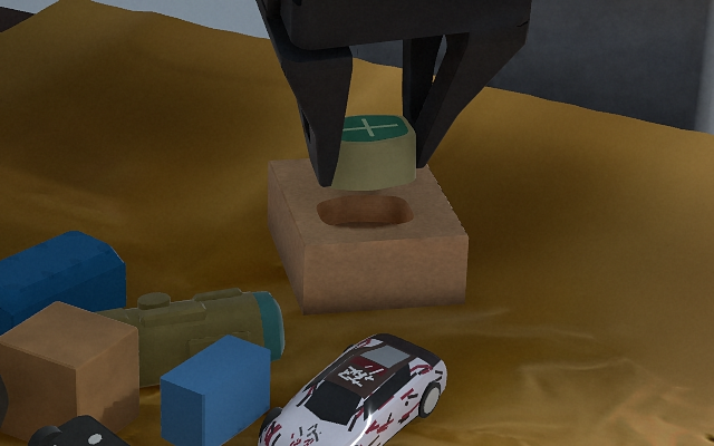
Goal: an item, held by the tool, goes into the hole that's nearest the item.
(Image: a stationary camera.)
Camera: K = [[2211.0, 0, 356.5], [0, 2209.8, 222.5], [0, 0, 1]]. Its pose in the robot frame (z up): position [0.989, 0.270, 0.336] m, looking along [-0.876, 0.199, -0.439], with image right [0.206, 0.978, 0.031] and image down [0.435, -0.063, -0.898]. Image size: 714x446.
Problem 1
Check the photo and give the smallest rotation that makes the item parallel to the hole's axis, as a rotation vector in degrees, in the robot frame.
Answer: [-2, 1, 0]
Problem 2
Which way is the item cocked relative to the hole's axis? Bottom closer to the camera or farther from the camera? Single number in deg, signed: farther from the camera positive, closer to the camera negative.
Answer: 0
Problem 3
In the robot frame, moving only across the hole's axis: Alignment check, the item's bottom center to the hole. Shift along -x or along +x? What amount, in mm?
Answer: -x, 4 mm
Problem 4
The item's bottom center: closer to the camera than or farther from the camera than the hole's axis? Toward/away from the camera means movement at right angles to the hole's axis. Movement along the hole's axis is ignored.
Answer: closer
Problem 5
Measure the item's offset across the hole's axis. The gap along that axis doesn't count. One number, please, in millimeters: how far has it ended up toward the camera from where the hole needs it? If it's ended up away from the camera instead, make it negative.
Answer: +4 mm
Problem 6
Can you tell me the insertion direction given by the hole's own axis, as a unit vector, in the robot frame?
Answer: [0.00, 0.00, -1.00]
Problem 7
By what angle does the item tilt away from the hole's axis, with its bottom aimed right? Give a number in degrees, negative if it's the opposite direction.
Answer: +2
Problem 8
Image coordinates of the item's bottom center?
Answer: [366, 174]
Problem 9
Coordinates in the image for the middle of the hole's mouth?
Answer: [364, 211]
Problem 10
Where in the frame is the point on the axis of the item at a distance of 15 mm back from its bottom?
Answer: [366, 131]
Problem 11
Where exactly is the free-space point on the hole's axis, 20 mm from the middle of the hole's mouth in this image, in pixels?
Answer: [366, 155]
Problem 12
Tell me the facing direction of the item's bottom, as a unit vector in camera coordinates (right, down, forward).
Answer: [0.01, 0.90, 0.44]
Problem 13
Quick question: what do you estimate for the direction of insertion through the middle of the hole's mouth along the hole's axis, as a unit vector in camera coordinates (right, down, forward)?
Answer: [-0.03, 0.90, 0.44]
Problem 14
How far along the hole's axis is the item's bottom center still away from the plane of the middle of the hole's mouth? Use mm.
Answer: 15 mm
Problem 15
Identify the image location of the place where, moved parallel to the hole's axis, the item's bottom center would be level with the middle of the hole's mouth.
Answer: [365, 216]
